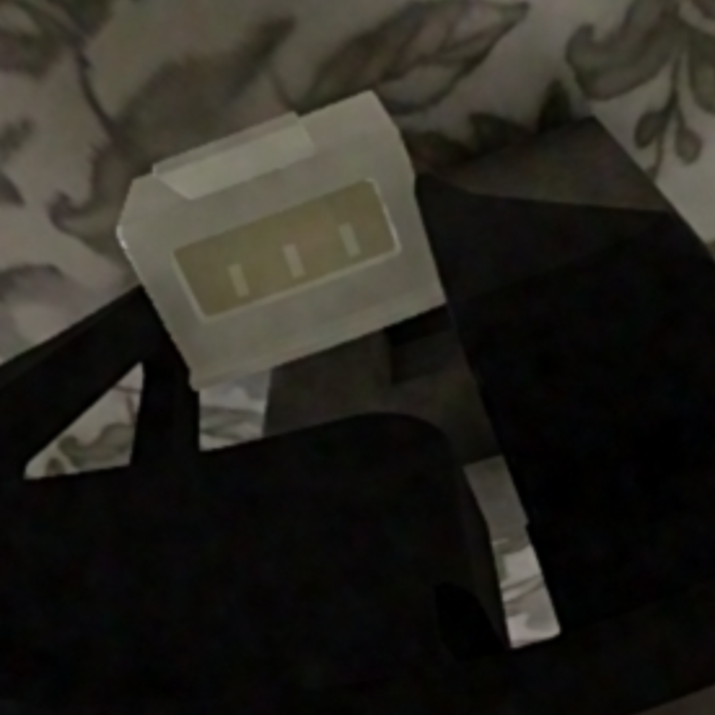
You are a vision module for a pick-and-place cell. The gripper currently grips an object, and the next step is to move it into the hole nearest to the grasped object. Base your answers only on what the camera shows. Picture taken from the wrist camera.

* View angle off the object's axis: 58.6°
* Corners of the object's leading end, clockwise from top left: [199, 322], [427, 239], [459, 299], [193, 393]
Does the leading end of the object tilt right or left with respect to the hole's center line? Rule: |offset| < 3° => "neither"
neither
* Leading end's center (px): [318, 314]
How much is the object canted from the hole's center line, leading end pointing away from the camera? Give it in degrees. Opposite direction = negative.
-0.1
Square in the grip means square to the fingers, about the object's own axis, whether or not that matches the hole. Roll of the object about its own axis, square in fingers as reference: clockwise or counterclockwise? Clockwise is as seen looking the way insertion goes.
Counterclockwise
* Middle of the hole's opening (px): [501, 302]
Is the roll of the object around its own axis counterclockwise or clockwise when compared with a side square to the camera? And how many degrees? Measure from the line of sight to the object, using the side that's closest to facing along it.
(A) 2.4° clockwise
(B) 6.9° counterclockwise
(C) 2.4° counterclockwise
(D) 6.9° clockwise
D
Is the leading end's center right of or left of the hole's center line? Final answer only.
Left
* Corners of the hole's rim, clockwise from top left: [368, 304], [608, 220], [656, 293], [372, 390]
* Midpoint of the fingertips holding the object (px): [298, 257]
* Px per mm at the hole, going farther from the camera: 3.0
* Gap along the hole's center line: 12.6 mm
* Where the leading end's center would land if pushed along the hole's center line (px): [341, 364]
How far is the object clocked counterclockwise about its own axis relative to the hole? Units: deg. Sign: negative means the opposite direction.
8.0
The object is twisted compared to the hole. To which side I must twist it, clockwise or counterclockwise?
Clockwise
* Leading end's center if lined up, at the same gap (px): [484, 249]
